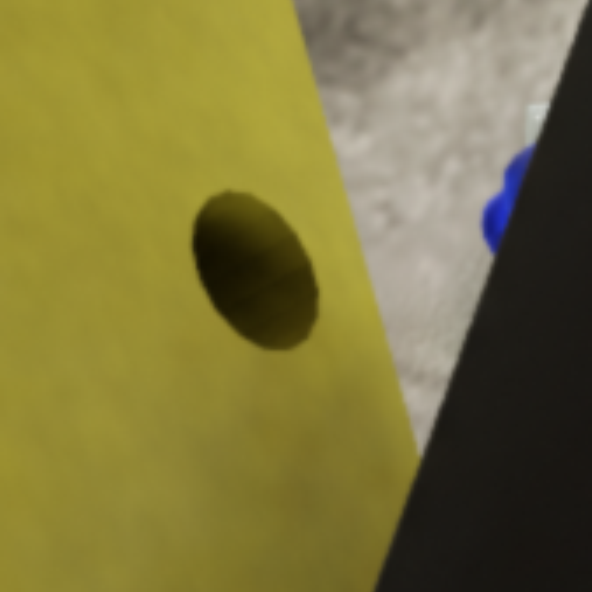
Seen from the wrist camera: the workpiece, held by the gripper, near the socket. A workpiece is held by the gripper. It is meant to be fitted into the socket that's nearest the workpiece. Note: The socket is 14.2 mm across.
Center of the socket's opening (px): [258, 269]
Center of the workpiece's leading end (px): [513, 231]
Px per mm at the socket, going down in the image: 12.0
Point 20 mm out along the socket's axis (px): [445, 159]
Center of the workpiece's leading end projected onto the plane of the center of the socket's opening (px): [332, 331]
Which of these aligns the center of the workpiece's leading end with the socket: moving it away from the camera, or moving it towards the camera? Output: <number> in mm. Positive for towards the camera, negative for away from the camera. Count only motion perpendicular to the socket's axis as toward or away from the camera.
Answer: 4.9
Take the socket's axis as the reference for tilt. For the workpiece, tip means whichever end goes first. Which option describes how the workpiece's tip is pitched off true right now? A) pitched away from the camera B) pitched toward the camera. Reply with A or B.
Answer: A
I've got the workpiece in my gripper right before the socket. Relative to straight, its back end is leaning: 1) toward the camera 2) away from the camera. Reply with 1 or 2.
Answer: 1
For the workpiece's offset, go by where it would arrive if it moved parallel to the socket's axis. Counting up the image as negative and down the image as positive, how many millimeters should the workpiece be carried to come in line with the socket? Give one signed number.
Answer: -7.7 mm
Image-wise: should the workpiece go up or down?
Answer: Up
